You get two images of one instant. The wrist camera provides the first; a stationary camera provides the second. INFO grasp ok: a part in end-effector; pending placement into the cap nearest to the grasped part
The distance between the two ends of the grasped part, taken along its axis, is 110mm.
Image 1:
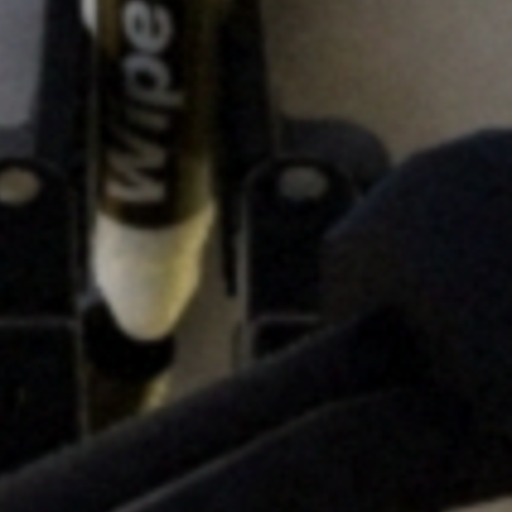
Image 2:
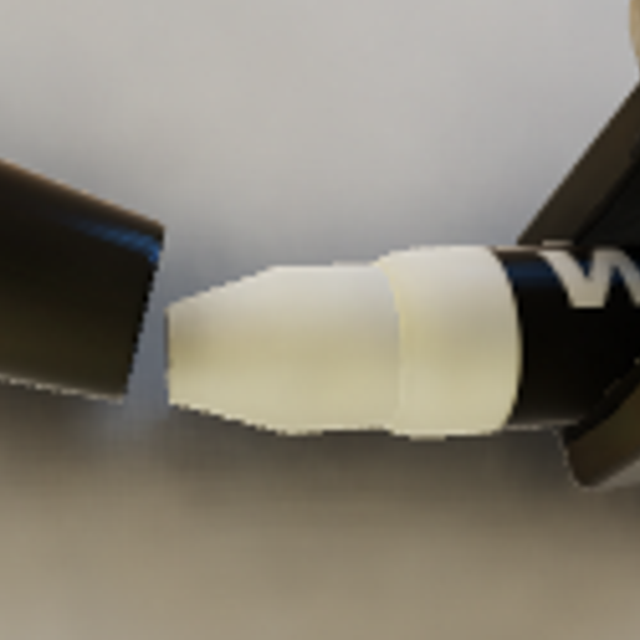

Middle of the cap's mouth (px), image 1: (126, 340)
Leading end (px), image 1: (146, 317)
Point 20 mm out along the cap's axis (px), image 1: (168, 242)
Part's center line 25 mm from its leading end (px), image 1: (150, 198)
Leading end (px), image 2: (167, 354)
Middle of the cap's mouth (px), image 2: (140, 312)
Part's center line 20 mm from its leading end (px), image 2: (392, 345)
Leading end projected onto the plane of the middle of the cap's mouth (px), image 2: (132, 344)
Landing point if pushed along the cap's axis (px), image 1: (139, 331)
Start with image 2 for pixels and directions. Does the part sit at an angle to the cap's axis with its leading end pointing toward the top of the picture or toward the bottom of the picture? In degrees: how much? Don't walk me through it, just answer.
16° down
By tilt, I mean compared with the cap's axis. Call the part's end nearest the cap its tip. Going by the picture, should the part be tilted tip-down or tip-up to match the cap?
tip-up
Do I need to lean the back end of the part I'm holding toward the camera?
Yes.
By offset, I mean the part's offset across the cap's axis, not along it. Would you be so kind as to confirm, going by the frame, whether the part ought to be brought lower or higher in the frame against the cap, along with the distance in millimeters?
Higher, 2.8 mm
